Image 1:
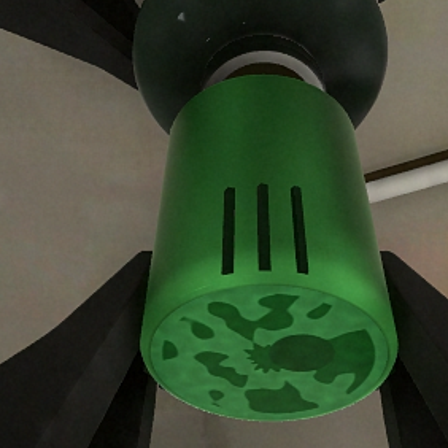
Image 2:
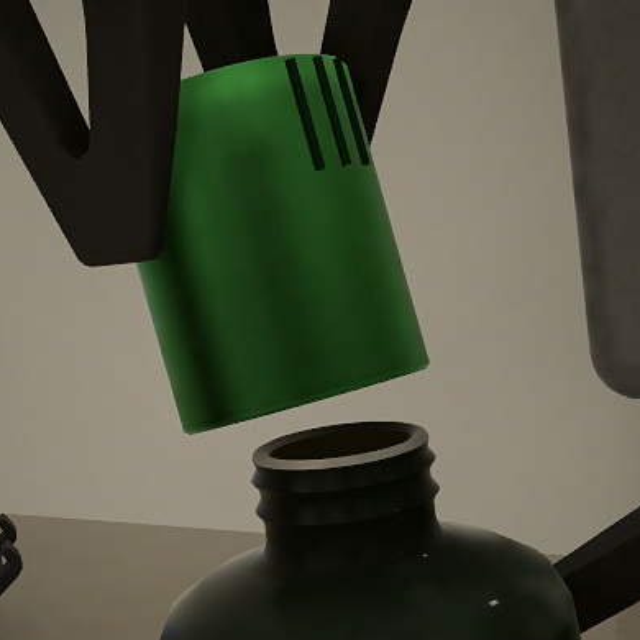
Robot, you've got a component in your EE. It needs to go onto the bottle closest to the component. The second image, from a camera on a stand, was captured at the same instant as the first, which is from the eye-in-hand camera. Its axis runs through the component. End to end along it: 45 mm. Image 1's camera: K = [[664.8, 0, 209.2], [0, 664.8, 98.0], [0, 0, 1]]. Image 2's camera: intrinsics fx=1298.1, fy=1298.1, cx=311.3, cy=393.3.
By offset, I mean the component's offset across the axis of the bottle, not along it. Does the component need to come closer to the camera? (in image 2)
Yes.
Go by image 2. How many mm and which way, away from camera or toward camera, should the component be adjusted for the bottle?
4.2 mm toward the camera.
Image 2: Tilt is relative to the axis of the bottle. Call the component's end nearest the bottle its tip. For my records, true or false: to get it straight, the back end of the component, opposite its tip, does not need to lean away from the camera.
True
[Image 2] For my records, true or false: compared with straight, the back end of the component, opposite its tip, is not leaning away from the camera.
False
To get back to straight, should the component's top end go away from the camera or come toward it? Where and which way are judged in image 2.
Toward
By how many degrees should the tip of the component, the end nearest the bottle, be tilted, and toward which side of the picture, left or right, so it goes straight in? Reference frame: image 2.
7.9° to the left
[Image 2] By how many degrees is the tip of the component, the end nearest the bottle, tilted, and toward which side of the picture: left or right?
7.9° to the right
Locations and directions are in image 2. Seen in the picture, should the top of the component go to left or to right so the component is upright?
right
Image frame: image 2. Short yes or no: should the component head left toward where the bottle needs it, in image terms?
No
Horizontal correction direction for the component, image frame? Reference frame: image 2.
right
